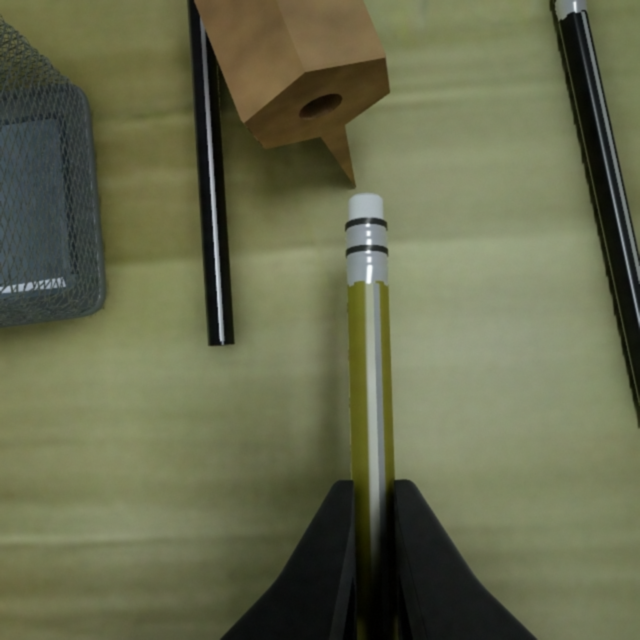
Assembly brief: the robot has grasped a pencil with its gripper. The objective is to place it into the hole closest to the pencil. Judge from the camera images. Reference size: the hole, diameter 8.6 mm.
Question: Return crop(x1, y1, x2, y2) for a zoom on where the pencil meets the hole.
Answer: crop(220, 20, 530, 330)
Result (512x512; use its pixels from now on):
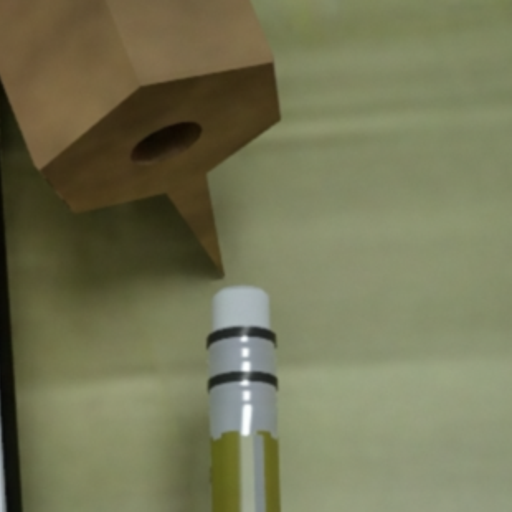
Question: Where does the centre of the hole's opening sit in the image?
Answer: [166, 144]
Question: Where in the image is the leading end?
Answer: [240, 294]
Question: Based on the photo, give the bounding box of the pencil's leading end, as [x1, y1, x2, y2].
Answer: [211, 283, 268, 304]
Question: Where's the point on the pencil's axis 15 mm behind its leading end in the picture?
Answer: [243, 420]
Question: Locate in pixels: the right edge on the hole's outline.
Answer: [202, 127]
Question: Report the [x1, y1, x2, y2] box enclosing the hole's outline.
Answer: [130, 121, 201, 165]
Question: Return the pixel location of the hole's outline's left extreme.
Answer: [130, 160]
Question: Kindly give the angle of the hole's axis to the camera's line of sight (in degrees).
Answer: 68
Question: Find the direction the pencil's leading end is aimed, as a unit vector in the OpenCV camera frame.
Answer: [-0.01, -0.98, 0.18]
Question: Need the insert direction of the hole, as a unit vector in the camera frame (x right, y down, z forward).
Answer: [-0.36, -0.93, 0.09]
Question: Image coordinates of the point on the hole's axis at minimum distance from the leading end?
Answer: [224, 288]
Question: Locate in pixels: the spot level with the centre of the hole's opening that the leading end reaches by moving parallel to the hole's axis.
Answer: [183, 155]
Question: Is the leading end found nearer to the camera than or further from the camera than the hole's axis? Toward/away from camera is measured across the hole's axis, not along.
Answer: further
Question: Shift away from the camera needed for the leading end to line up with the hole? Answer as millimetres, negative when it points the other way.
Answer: -5.0
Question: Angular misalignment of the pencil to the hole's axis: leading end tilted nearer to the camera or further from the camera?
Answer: further
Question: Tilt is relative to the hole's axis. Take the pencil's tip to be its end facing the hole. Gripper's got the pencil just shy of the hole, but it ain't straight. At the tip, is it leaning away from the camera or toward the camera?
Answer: Away
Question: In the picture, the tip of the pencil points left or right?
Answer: right
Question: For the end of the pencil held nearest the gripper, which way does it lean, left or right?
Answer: left
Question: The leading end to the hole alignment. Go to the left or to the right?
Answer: left
